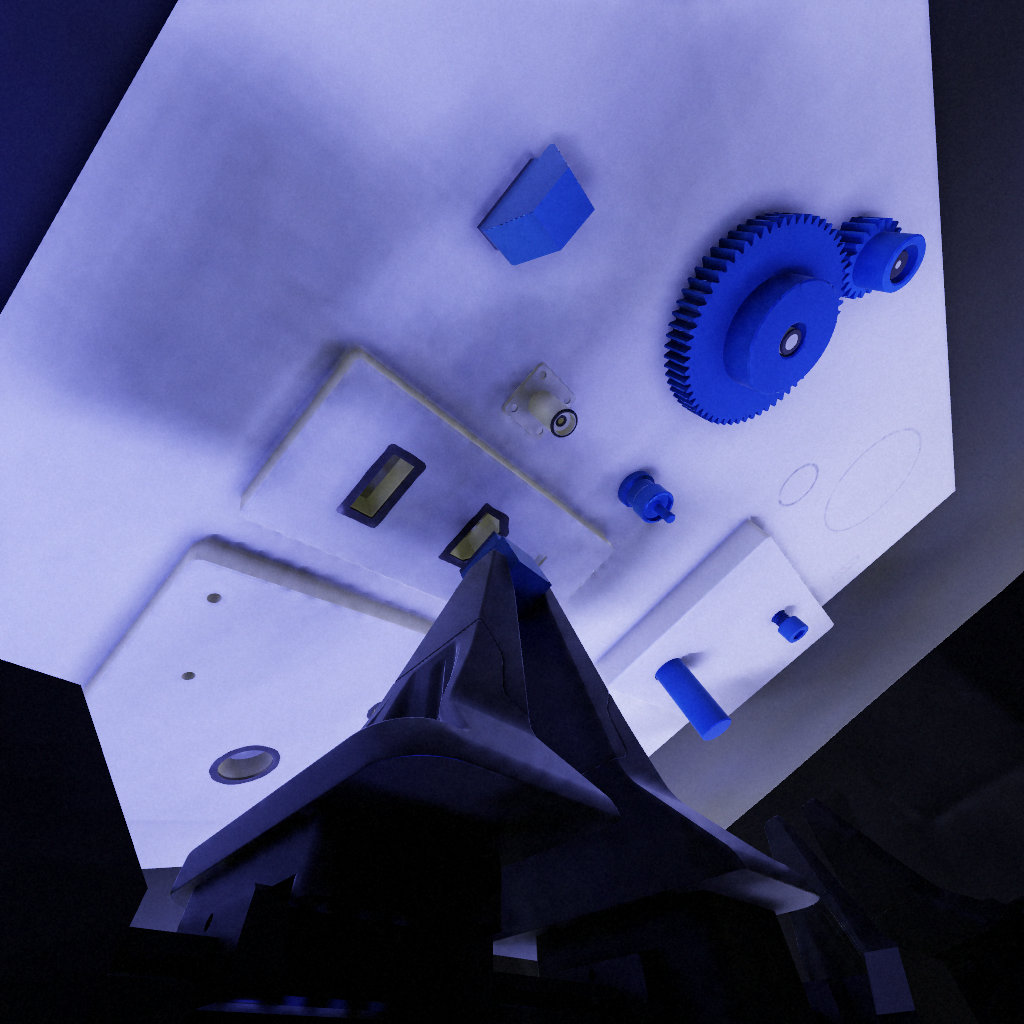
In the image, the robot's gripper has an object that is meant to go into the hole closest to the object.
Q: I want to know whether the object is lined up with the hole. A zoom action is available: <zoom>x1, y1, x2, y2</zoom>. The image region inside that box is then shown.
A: <zoom>450, 480, 550, 580</zoom>
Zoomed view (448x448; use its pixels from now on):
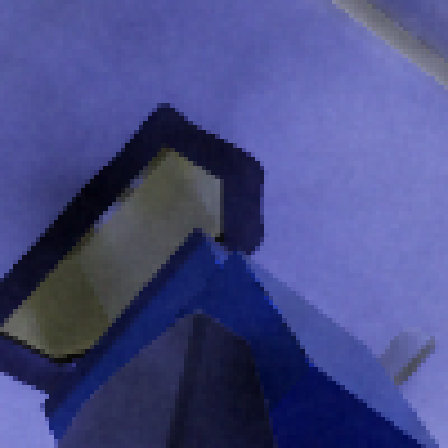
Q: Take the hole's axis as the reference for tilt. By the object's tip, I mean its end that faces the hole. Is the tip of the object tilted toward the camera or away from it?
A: away
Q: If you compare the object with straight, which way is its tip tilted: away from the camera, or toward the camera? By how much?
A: Away from the camera, 14.8 degrees
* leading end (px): (160, 346)
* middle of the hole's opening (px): (128, 268)
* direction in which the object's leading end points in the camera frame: [-0.28, -0.35, 0.89]
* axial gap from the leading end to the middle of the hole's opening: 8.3 mm
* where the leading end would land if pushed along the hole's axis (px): (121, 275)
